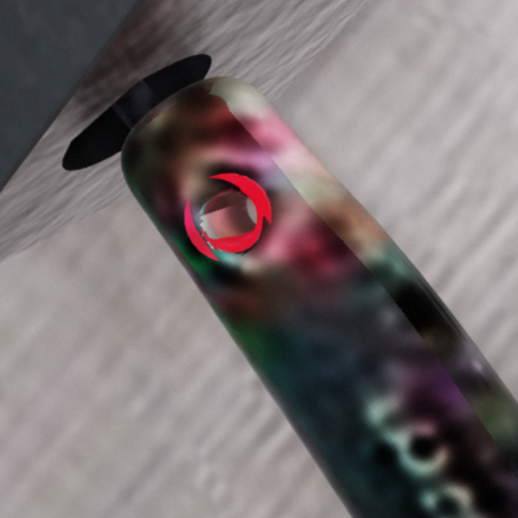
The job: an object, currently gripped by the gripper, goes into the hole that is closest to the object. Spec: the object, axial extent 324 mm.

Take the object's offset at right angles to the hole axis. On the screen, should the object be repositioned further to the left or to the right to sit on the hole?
It should be repositioned further to the left.
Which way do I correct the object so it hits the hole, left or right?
left
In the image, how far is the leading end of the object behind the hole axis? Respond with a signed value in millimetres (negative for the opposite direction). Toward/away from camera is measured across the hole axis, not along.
-0.5
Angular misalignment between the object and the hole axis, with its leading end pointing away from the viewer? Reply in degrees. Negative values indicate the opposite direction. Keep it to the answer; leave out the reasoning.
-3
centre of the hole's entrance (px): (139, 113)
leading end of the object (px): (164, 106)
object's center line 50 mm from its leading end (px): (364, 346)
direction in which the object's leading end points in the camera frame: [-0.64, -0.77, 0.02]
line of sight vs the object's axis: 80°
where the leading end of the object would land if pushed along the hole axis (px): (157, 98)
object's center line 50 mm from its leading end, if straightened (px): (366, 347)
